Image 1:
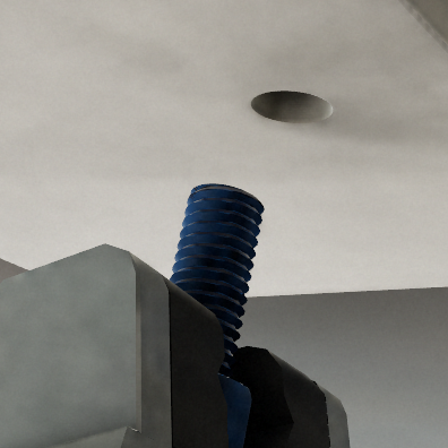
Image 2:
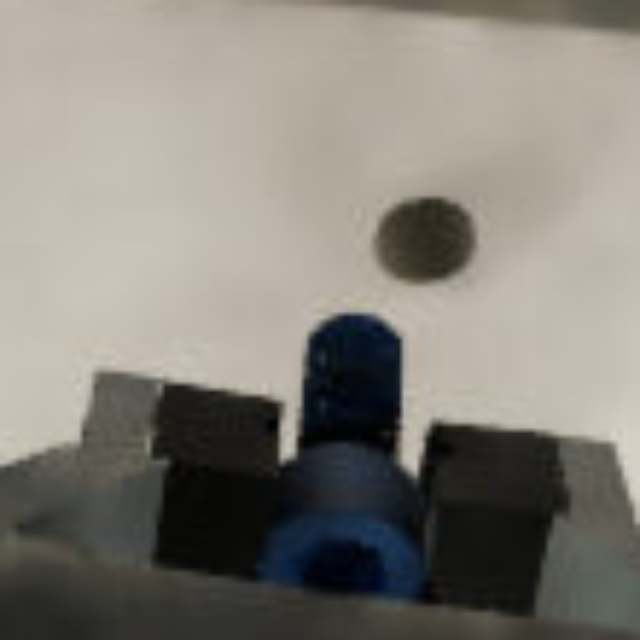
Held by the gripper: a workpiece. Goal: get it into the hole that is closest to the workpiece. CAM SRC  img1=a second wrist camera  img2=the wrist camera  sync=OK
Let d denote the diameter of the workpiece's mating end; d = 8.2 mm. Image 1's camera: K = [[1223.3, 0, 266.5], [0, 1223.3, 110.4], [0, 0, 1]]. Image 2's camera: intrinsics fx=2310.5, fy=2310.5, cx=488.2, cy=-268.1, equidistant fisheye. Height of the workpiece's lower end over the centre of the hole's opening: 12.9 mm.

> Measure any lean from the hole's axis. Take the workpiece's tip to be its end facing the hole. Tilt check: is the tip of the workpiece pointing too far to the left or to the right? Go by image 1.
right
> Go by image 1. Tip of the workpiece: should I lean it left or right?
Left.
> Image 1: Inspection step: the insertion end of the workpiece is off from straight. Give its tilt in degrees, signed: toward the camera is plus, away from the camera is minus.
-5.8°
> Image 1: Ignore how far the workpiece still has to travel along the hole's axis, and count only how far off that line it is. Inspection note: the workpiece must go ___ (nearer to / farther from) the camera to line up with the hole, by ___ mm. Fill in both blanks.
Farther from, 4.5 mm
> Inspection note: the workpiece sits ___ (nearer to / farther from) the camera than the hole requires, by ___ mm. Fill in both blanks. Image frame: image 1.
Nearer to, 4.5 mm
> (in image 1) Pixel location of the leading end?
[227, 199]
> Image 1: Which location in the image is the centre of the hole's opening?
[291, 109]
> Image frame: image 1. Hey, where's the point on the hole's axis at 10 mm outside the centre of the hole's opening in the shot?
[284, 192]
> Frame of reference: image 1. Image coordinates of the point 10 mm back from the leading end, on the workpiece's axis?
[208, 286]
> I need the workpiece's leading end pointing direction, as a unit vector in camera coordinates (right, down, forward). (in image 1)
[0.17, -0.86, 0.47]
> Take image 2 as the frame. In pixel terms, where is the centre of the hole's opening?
[425, 241]
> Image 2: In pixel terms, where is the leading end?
[354, 347]
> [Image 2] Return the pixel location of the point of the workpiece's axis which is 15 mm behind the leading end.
[345, 461]
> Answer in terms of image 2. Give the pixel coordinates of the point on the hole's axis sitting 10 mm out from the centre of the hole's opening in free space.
[438, 308]
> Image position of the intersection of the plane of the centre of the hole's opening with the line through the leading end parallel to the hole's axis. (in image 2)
[342, 260]
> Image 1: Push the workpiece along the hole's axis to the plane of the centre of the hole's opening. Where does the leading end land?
[239, 88]
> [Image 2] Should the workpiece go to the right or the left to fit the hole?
It should go to the right.
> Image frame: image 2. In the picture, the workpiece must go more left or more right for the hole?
More right
